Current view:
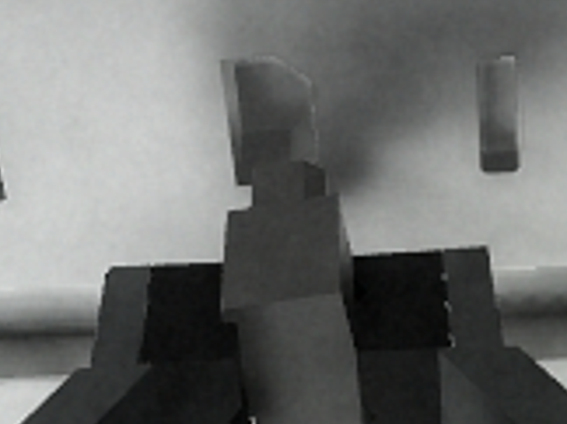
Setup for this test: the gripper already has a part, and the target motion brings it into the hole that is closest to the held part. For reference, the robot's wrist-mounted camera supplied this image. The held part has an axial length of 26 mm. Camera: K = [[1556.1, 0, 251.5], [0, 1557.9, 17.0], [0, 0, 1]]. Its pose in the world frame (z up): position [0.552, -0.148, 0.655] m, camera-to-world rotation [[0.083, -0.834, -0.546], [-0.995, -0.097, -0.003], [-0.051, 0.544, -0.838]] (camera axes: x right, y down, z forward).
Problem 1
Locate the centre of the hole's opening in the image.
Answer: (270, 123)
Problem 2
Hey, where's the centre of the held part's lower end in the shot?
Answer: (301, 217)
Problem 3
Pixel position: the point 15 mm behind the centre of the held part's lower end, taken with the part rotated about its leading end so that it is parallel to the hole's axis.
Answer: (297, 306)
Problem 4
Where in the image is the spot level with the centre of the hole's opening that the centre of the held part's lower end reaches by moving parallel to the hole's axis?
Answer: (302, 181)
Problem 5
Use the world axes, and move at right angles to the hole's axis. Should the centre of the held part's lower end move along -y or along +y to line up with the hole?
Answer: +y
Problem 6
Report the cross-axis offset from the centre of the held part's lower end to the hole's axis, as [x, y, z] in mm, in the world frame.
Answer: [8.1, 4.7, 0.0]
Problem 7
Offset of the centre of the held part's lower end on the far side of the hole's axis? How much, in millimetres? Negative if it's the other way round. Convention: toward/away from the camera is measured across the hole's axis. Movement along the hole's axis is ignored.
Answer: 8.4
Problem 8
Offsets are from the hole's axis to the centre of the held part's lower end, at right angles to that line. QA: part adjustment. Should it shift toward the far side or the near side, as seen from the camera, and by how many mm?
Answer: Near side, 8.4 mm
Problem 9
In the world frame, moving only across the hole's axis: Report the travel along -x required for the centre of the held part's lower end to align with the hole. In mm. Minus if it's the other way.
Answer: -8.1
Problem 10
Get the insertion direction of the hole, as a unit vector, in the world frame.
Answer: [0.00, 0.00, -1.00]
